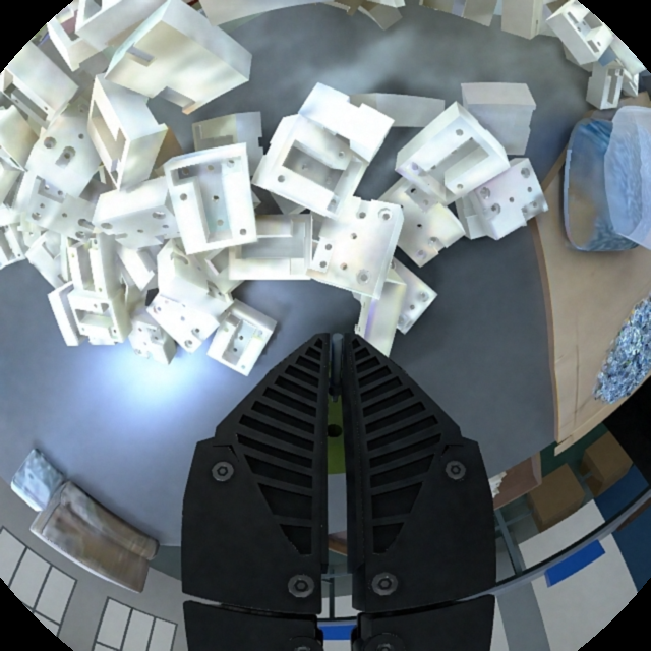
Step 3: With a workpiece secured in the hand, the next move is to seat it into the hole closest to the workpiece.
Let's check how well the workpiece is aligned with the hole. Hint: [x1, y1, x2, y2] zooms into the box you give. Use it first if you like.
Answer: [200, 290, 410, 500]
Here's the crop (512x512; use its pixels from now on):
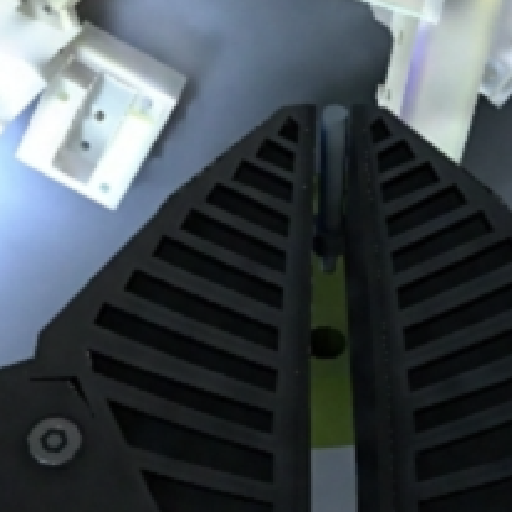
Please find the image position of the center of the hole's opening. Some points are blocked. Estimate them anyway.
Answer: [325, 342]
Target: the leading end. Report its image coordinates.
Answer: [328, 266]
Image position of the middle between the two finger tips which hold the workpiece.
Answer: [331, 187]
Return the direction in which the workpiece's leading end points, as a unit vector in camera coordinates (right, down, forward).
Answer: [-0.02, 0.84, 0.54]
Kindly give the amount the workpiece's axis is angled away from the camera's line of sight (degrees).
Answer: 43 degrees
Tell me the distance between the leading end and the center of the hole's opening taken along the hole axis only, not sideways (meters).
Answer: 0.0246 m
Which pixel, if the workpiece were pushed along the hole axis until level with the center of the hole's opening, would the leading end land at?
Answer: [322, 371]
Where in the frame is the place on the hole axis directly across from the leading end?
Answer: [330, 238]
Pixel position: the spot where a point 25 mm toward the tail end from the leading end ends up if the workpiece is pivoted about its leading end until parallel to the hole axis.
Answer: [334, 121]
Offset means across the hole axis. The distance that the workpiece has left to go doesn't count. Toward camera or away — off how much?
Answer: 6.9 mm toward the camera.
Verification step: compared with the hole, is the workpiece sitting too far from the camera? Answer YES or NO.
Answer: NO
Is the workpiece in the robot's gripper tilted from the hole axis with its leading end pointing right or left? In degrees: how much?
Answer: 0 degrees
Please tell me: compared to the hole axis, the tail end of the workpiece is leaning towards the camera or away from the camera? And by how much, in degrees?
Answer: towards, 6 degrees
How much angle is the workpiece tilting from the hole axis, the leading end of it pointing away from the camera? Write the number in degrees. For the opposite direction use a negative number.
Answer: +6
